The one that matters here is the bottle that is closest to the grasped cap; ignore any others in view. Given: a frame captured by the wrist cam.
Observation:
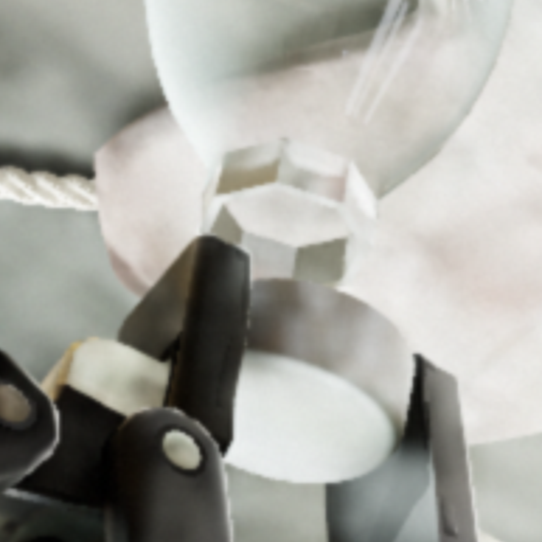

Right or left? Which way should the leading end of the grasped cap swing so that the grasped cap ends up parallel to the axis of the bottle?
left
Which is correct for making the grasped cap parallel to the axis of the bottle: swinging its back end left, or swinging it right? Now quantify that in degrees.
3° right
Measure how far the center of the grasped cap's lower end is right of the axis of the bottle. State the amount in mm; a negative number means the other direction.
4.8
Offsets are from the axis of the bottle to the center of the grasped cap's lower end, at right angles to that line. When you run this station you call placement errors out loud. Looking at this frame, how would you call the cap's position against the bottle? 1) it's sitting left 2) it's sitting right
2
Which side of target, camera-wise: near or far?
Near.
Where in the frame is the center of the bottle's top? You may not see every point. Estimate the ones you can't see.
[283, 242]
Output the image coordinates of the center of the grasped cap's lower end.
[300, 349]
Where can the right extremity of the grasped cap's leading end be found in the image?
[413, 373]
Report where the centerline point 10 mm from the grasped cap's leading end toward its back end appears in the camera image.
[286, 412]
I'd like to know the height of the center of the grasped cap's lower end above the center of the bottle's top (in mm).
18.9
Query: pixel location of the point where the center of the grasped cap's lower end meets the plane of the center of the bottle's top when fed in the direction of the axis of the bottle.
[318, 239]
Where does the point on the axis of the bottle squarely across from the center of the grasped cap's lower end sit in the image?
[263, 351]
